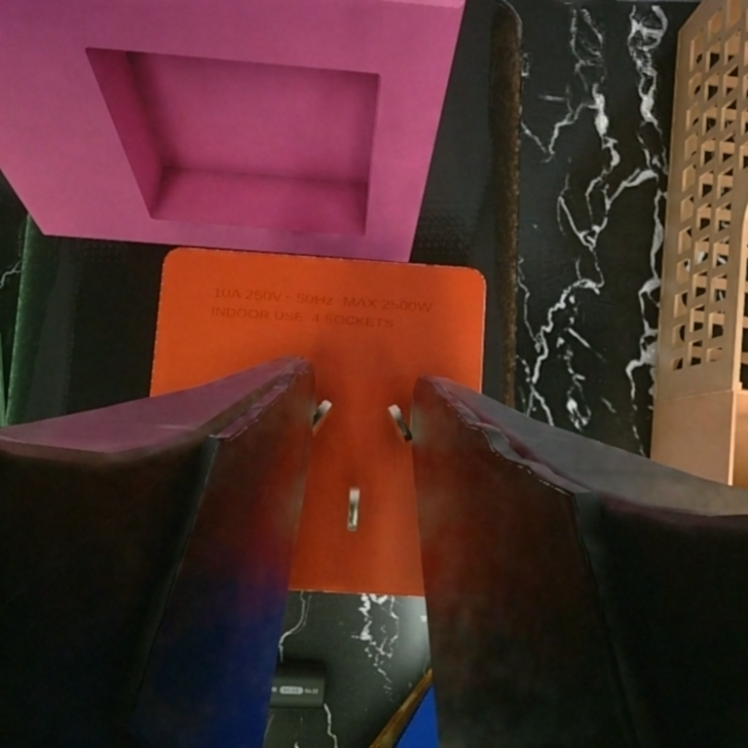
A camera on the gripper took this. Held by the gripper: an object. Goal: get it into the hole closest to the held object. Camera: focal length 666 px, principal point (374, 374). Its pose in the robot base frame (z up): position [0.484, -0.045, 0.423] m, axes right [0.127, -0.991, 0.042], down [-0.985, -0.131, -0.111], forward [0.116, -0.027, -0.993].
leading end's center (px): (331, 291)
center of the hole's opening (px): (248, 157)
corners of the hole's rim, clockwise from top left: (83, 46), (382, 73), (365, 236), (151, 219)
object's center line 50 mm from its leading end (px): (315, 514)
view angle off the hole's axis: 50°
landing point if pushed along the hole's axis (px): (341, 166)
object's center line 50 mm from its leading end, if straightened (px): (313, 511)

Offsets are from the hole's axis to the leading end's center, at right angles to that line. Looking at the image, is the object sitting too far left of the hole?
No

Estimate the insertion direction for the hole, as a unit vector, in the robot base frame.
[0.96, 0.07, -0.28]

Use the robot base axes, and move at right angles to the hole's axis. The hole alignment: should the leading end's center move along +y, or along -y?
+y

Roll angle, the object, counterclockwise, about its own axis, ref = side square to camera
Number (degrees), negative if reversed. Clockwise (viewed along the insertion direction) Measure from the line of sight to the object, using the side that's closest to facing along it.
3

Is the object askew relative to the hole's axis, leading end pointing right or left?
left

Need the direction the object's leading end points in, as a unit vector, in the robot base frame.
[1.00, 0.06, 0.00]

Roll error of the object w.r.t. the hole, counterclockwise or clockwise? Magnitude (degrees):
counterclockwise, 1°

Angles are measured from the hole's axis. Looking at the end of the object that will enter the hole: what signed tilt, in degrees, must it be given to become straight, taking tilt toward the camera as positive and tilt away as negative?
-17°

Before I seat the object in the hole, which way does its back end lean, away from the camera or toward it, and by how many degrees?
Away from the camera, by 17 degrees.
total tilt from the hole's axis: 17°
